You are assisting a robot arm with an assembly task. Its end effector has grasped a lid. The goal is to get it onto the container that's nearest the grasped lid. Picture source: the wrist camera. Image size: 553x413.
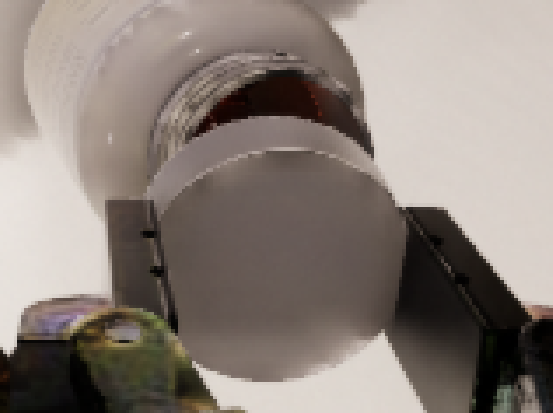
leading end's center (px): (264, 233)
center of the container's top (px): (275, 174)
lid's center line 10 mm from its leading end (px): (276, 267)
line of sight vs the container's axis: 27°
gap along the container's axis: 10 mm
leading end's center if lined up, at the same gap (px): (300, 193)
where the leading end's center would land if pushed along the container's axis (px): (242, 212)
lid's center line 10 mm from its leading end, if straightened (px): (289, 256)
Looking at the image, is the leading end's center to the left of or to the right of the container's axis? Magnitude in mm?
left, 6 mm
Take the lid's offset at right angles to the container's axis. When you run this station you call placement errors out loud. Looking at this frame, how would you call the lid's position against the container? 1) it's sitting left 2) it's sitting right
1
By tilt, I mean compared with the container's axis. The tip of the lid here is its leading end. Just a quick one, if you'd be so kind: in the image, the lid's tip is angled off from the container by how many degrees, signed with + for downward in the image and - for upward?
-10°
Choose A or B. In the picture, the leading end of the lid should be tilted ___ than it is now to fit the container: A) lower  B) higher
A
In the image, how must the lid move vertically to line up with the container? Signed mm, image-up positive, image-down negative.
+6 mm
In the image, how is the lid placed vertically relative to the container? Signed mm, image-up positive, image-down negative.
-6 mm
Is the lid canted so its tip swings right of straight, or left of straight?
Right
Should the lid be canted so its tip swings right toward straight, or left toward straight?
Left
